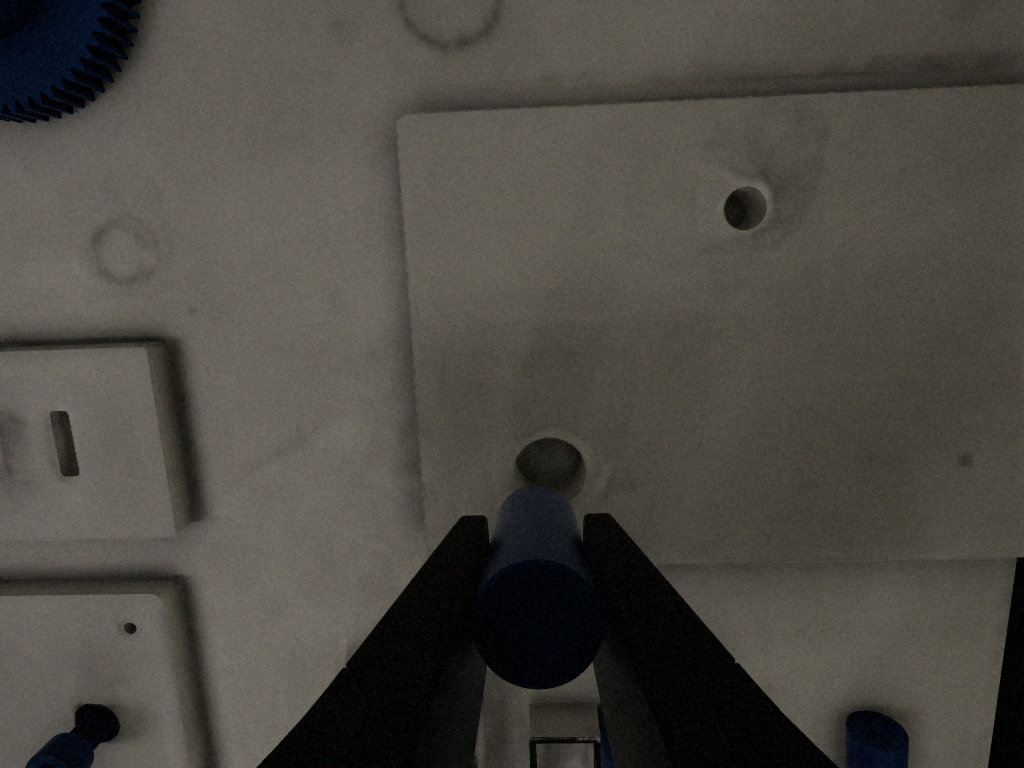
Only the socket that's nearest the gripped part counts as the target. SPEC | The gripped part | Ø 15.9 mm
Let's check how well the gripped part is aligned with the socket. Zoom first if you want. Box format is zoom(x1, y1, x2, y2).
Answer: zoom(250, 278, 740, 768)
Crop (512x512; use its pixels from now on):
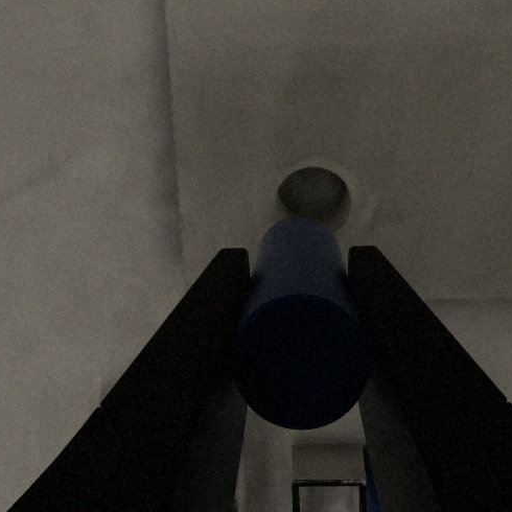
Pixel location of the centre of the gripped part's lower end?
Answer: (299, 257)
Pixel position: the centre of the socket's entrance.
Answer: (313, 203)
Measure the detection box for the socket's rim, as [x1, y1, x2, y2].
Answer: [275, 167, 351, 239]
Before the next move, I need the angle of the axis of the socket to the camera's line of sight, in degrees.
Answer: 20
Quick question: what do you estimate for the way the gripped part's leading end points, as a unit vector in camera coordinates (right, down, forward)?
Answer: [0.04, -0.02, 1.00]
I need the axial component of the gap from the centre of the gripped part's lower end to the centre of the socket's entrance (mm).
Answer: 25.3
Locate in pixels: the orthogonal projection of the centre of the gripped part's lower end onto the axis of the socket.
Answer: (316, 249)
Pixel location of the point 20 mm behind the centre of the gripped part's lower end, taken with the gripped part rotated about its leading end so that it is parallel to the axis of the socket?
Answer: (299, 311)
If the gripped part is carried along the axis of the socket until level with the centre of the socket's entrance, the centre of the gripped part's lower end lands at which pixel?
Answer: (298, 210)
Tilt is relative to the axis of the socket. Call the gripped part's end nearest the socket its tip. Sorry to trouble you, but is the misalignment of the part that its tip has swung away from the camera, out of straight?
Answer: Yes
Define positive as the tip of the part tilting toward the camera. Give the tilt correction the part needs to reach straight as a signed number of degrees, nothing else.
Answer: 11
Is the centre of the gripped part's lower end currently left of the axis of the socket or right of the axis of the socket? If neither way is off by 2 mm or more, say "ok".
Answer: left
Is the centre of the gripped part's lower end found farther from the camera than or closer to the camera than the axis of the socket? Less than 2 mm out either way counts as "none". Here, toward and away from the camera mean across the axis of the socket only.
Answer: none
